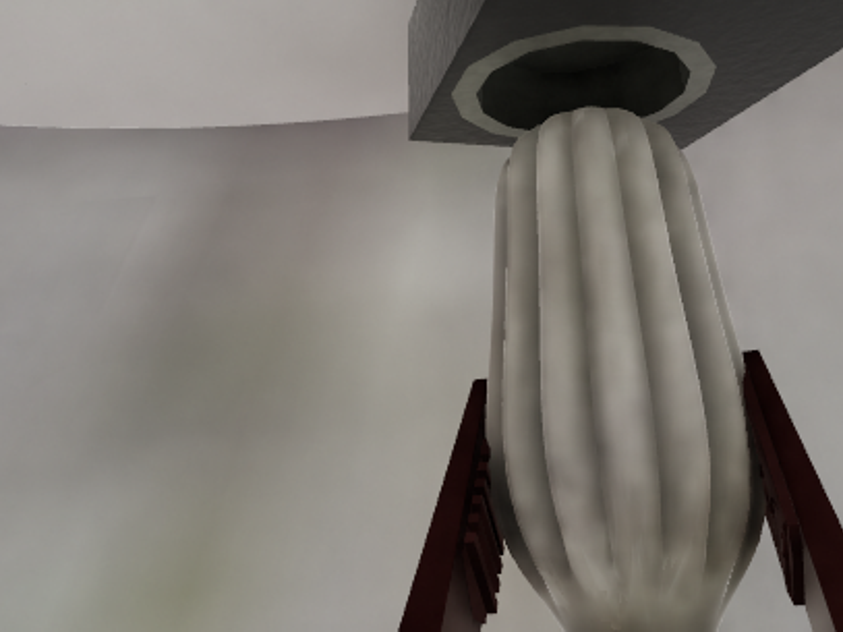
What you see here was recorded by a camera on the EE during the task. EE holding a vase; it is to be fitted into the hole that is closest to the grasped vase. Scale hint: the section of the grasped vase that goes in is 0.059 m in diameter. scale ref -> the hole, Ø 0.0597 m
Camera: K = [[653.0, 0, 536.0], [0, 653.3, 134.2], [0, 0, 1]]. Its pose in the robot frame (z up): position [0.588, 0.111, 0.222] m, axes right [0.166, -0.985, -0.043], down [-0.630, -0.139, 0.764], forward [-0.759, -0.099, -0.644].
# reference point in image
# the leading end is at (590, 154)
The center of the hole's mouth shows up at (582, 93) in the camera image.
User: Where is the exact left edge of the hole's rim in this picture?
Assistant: (477, 106)

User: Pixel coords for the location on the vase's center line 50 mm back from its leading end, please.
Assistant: (606, 305)

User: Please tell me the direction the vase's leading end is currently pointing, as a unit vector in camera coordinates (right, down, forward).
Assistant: [-0.03, -0.76, 0.64]

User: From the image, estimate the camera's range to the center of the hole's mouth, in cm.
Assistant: 18.3 cm

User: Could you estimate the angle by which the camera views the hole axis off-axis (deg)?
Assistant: 65°

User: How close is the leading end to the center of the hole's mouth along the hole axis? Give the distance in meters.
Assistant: 0.010 m

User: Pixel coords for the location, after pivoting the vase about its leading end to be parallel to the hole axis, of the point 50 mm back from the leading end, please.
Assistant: (609, 321)

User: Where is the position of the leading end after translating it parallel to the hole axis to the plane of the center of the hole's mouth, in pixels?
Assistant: (586, 125)

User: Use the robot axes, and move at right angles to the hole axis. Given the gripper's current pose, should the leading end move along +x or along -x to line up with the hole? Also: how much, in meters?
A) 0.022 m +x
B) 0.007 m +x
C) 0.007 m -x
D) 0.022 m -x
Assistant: A

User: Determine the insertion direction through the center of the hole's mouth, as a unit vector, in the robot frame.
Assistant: [0.29, 0.17, -0.94]

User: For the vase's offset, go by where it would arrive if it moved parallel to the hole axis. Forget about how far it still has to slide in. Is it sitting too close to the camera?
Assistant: No

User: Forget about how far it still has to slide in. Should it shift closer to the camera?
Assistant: Yes

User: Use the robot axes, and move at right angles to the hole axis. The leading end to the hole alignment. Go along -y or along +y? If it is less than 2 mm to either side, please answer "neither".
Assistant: +y

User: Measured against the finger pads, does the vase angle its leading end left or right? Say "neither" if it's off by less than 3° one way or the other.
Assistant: neither

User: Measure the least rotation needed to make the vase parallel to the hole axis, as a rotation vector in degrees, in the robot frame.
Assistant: [6, -18, -1]

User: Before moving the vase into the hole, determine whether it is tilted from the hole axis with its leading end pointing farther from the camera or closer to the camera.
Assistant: farther

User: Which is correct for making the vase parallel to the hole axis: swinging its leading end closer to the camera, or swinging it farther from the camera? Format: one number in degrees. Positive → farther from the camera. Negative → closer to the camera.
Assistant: -19
